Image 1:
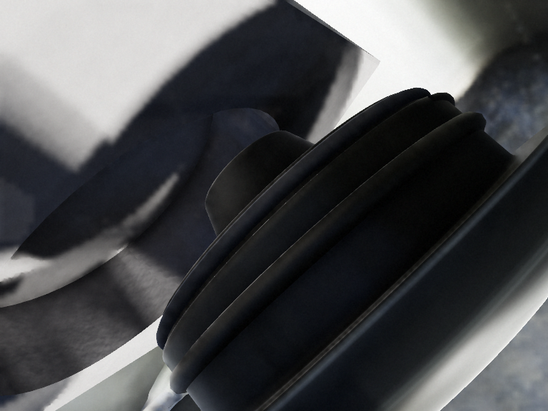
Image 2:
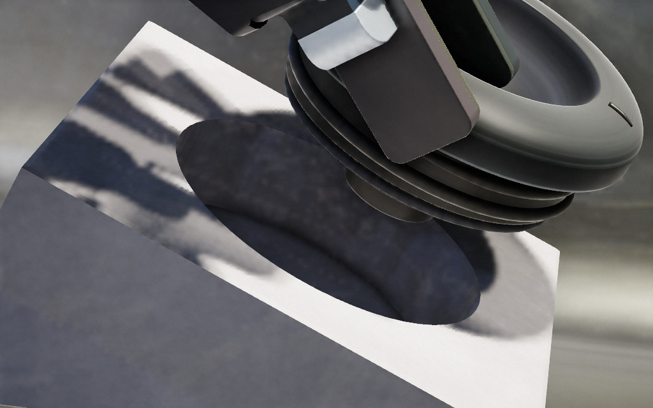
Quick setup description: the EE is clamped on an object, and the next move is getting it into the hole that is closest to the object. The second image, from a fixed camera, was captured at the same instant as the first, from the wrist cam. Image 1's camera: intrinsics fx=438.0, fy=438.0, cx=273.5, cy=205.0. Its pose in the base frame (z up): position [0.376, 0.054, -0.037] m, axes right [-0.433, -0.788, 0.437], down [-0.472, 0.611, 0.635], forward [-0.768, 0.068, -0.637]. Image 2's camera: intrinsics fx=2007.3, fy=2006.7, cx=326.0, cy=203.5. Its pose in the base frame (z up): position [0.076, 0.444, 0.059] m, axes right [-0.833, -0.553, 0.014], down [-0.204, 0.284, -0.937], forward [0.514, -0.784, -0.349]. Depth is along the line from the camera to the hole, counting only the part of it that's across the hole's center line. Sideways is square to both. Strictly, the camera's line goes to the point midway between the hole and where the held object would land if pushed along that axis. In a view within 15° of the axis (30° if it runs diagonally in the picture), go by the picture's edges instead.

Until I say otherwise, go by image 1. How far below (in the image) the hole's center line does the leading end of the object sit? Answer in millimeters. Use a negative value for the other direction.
-26.2
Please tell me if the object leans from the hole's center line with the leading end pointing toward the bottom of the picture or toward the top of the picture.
Up
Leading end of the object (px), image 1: (248, 172)
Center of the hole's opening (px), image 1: (158, 254)
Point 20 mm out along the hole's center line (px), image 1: (221, 319)
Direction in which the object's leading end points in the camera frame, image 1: [-0.67, -0.70, 0.24]
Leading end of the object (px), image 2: (388, 191)
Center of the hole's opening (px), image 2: (330, 217)
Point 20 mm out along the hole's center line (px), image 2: (372, 145)
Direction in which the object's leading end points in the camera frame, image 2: [-0.44, 0.78, 0.45]
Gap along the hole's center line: 3.1 mm
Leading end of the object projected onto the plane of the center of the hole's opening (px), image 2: (382, 202)
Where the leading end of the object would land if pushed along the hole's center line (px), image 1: (238, 163)
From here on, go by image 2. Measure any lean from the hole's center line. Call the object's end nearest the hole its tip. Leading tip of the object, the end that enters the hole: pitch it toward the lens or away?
Toward the lens
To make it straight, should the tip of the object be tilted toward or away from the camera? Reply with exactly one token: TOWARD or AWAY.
TOWARD
